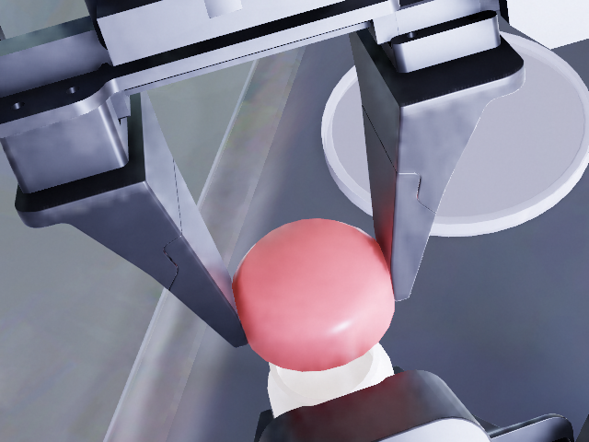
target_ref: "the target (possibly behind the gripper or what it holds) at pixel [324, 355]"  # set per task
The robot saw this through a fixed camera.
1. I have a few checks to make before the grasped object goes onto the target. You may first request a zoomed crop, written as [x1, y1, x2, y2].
[210, 152, 500, 442]
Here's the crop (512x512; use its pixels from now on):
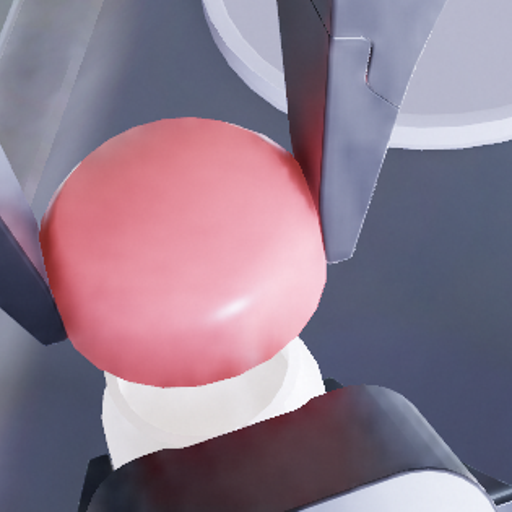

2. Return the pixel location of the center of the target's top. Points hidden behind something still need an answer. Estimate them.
(201, 358)

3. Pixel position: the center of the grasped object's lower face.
(189, 274)

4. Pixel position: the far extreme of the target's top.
(182, 278)

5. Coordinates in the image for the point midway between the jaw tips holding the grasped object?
(182, 294)

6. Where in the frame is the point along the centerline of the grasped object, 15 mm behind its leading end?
(172, 210)

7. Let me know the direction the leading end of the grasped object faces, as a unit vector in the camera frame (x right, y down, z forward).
[0.18, 0.69, 0.71]

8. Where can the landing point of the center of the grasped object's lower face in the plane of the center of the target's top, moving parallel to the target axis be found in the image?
(218, 395)

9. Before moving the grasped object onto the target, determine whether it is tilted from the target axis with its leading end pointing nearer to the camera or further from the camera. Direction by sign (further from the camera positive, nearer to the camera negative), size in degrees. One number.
-5

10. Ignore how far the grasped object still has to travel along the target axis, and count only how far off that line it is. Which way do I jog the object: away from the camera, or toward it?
away

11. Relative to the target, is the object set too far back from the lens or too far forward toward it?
Too far forward toward the lens, 7.7 mm.
